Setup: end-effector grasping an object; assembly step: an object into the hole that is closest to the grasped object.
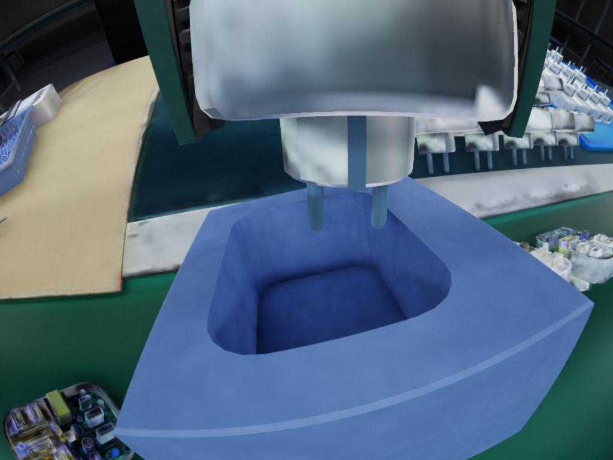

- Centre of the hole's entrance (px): (312,242)
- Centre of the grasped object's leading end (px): (347,229)
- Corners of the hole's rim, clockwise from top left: (235,215), (364,187), (475,295), (197,363)
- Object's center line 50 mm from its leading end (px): (345,57)
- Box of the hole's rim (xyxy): [197, 187, 475, 363]
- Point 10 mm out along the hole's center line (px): (306,212)
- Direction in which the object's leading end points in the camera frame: [0.05, 0.89, 0.45]
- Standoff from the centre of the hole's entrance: 1.7 mm
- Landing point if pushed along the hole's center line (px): (348,234)
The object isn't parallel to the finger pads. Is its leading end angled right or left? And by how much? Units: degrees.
Left, 1°
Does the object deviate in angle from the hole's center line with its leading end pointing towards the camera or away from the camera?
Away
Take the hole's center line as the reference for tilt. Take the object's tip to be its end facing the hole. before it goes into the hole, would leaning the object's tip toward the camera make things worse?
no
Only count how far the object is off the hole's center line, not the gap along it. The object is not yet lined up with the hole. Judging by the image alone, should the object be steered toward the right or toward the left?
Toward the left
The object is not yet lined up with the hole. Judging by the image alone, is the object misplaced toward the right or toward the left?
Toward the right
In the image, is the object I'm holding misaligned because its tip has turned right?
No
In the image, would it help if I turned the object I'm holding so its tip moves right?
Yes
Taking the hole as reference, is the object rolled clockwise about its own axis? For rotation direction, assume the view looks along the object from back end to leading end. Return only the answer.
Yes
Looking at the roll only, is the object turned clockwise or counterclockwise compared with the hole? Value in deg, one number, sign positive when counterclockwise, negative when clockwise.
-9
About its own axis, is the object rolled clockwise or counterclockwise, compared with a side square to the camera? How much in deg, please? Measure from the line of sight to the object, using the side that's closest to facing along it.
Counterclockwise, 6°
